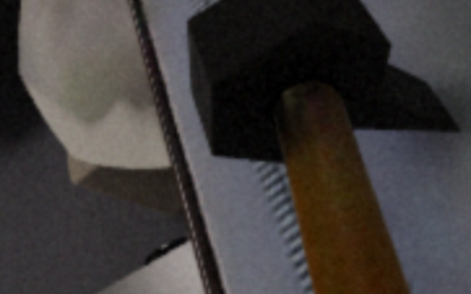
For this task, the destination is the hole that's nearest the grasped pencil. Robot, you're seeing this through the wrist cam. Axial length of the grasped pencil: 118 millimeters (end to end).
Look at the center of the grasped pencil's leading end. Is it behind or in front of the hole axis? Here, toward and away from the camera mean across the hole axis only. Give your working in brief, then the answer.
Leading end at [307, 105], hole at [301, 102]
Gap along the axis ≈ 4.1 mm
Pushed straight in, it lands at [298, 87]
Its miss has a component of 14.8 px toward the viewer
Scale that way ≈ 3.44 px/mm
Offset = 14.8 / 3.44 = 4.3 mm
Answer: in front

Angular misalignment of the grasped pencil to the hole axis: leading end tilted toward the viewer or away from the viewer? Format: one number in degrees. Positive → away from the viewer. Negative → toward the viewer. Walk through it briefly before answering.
If it were straight, the grasped pencil would be seen about 54° from end-on
It's seen about 39° from end-on
Its tail end leans 54 - 39 = 15° toward the viewer, so its leading end points away from the viewer
Answer: 15

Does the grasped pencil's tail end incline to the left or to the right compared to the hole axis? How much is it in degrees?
left, 7 deg

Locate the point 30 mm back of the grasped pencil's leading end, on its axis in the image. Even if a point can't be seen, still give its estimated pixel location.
[349, 251]

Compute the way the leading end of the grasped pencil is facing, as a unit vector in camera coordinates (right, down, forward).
[-0.16, -0.52, 0.84]

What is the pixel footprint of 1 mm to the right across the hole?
5.6

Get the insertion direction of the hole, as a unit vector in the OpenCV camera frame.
[-0.35, -0.65, 0.67]

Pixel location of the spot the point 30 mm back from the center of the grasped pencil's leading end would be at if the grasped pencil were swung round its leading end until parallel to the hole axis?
[389, 267]

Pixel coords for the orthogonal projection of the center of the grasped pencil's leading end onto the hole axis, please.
[310, 119]
